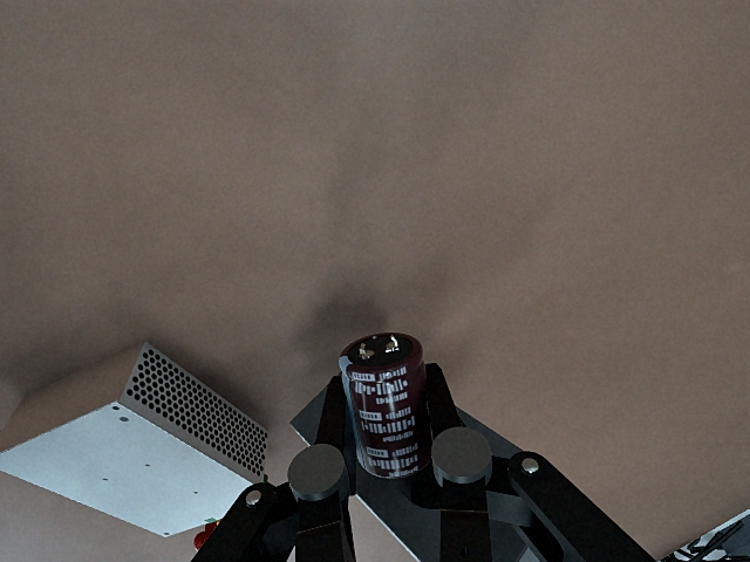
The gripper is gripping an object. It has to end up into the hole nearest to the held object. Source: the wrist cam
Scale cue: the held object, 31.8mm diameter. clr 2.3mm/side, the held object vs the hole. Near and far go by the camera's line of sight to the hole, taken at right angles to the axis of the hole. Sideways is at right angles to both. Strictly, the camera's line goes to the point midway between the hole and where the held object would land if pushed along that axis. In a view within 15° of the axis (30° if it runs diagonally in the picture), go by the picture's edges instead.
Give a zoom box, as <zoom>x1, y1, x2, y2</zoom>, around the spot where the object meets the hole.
<zoom>260, 262, 560, 562</zoom>
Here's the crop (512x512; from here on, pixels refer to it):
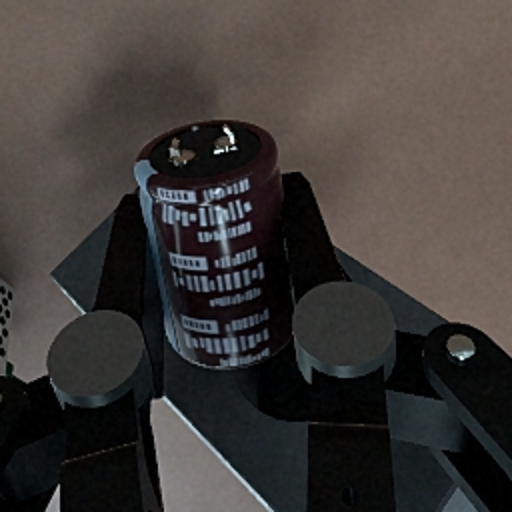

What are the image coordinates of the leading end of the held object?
(232, 322)

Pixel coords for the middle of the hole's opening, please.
(298, 346)

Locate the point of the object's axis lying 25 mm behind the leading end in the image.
(218, 232)

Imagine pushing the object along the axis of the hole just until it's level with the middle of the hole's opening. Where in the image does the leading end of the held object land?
(255, 360)

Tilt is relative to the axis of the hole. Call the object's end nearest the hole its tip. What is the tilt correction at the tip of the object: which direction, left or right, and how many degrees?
Right, 17°

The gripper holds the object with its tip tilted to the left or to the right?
The tip is tilted to the left.

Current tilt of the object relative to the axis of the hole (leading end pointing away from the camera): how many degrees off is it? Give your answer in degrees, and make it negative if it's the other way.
-18

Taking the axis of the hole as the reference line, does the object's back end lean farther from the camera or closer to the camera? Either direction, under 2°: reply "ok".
farther
